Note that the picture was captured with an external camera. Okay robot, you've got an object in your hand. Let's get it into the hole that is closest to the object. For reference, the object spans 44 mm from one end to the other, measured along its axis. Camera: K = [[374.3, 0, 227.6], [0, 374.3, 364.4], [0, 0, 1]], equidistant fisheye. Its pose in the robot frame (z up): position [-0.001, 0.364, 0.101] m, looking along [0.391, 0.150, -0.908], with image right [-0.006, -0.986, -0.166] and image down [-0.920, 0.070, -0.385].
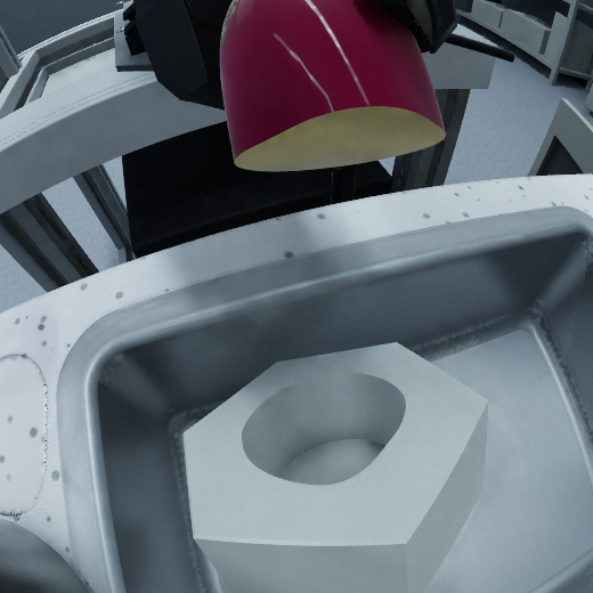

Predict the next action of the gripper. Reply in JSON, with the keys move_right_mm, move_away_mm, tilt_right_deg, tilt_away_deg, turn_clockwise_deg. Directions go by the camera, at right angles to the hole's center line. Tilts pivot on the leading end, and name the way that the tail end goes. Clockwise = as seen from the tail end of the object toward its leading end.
{"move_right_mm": -20.6, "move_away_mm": 2.7, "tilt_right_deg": -8, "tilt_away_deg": -9, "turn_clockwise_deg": 0}

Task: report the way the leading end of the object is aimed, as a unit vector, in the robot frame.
[-0.75, -0.07, -0.65]

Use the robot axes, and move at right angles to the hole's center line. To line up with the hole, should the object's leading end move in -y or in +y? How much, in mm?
+y, 19.8 mm

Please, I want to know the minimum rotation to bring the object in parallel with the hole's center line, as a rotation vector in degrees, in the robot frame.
[-6, -9, 7]

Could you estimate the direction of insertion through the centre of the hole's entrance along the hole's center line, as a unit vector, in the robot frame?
[-0.63, -0.23, -0.74]

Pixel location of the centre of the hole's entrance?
(320, 420)

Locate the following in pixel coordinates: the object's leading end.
(339, 145)

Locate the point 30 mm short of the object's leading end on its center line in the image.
(305, 17)

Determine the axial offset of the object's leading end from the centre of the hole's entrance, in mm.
59.9 mm

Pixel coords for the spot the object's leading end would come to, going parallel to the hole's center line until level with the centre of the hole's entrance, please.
(402, 408)

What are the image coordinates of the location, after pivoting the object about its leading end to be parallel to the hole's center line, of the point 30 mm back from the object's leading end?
(282, 11)

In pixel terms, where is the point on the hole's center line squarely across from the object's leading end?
(239, 177)
